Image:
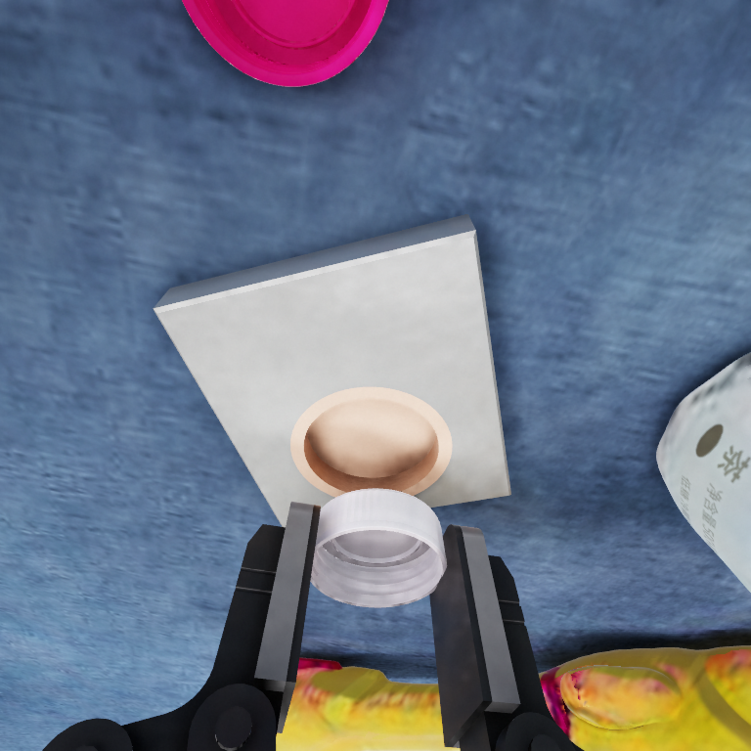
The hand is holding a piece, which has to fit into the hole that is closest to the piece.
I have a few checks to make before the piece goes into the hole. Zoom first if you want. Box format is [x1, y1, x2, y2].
[220, 310, 520, 610]
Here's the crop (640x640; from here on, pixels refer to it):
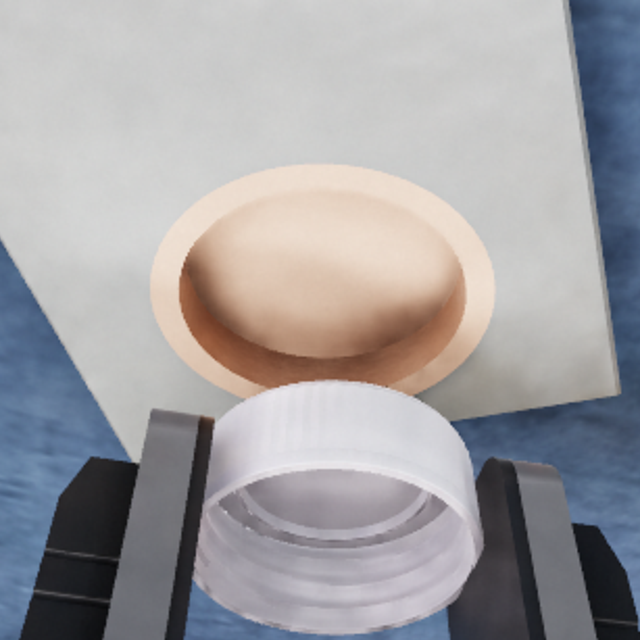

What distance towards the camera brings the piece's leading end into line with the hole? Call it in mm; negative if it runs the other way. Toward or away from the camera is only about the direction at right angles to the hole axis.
9.0

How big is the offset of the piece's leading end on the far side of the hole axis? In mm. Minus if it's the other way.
9.0

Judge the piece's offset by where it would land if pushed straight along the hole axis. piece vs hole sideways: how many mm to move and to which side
1.7 mm, left

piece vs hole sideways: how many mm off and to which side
1.7 mm, right
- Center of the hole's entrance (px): x=322, y=300
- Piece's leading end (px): x=333, y=466
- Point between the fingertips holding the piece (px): x=336, y=535
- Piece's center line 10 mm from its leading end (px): x=332, y=544
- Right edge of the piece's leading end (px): x=470, y=469
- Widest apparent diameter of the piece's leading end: 273 px
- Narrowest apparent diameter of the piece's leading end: 169 px
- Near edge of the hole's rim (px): x=323, y=188
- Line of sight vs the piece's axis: 53.9°
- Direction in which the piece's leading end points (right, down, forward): [0.01, -0.59, 0.81]
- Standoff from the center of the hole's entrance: 18.1 mm
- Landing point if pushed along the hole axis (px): x=334, y=349
